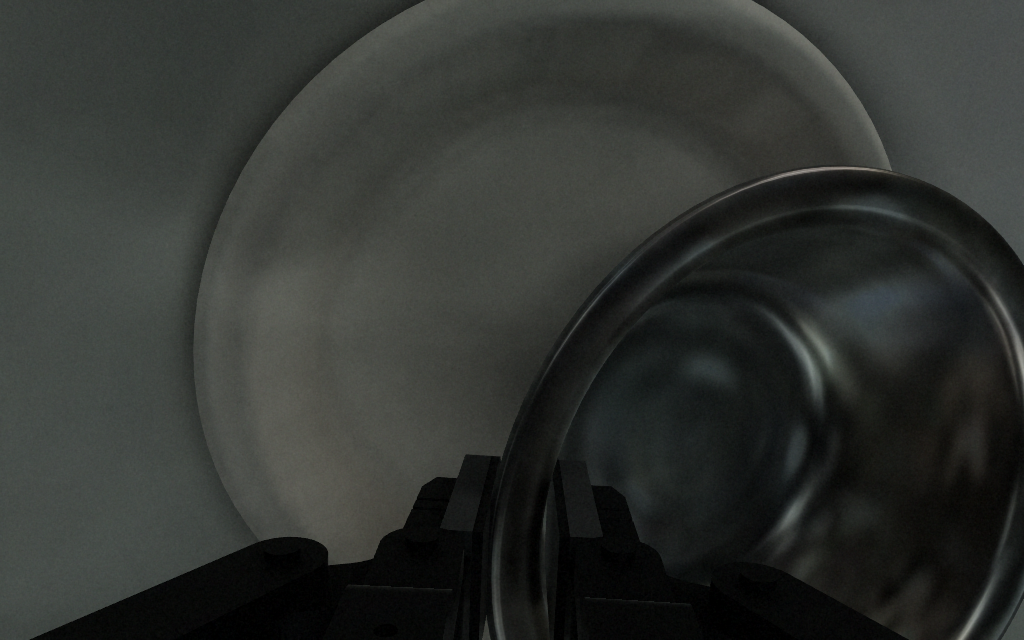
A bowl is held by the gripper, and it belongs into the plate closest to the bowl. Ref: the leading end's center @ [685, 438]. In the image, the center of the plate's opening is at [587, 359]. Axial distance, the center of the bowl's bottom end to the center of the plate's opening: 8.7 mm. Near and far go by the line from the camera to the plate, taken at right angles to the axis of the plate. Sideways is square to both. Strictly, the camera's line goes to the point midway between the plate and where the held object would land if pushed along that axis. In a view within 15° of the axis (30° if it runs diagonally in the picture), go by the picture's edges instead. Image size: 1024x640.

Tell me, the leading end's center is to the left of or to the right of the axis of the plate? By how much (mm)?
right, 5.4 mm
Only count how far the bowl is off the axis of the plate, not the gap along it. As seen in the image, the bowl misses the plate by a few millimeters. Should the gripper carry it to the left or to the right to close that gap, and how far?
To the left, 5.4 mm
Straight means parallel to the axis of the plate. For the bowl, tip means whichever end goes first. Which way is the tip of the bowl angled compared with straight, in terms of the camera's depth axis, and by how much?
Away from the camera, 3°
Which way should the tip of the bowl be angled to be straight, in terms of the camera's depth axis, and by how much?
Toward the camera, 3°
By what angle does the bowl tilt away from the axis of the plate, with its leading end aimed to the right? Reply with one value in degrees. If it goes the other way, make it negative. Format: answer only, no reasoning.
-10
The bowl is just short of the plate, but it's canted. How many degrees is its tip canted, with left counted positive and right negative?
+10°
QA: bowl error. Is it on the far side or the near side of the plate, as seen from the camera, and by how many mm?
Far side, 31.1 mm
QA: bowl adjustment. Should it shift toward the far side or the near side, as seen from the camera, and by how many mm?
Near side, 31.1 mm
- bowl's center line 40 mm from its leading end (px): [791, 502]
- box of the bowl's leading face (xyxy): [543, 286, 811, 582]
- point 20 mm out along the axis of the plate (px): [616, 394]
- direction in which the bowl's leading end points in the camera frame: [-0.34, -0.19, 0.92]
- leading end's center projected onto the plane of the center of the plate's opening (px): [671, 422]
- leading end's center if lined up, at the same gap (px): [599, 373]
